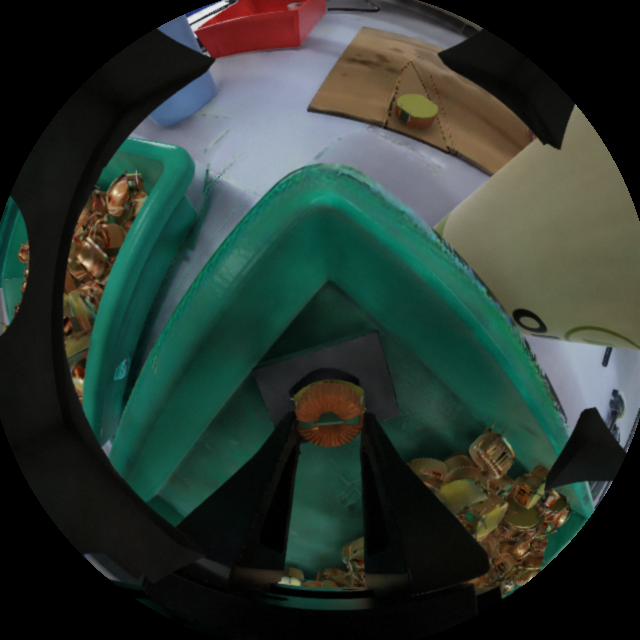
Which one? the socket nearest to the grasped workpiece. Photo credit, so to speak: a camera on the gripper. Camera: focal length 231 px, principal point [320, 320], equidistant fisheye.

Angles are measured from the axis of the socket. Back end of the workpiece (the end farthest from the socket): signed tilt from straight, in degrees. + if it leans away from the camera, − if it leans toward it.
9°
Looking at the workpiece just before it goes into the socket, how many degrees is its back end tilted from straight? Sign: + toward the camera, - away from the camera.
-9°
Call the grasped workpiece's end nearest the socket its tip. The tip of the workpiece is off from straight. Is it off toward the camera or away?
toward
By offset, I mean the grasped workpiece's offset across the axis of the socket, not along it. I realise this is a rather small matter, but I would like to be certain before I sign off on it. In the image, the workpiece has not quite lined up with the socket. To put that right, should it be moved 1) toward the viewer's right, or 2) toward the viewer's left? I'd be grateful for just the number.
2
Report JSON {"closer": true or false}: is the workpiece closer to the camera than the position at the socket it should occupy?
{"closer": false}
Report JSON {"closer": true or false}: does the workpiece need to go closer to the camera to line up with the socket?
{"closer": true}
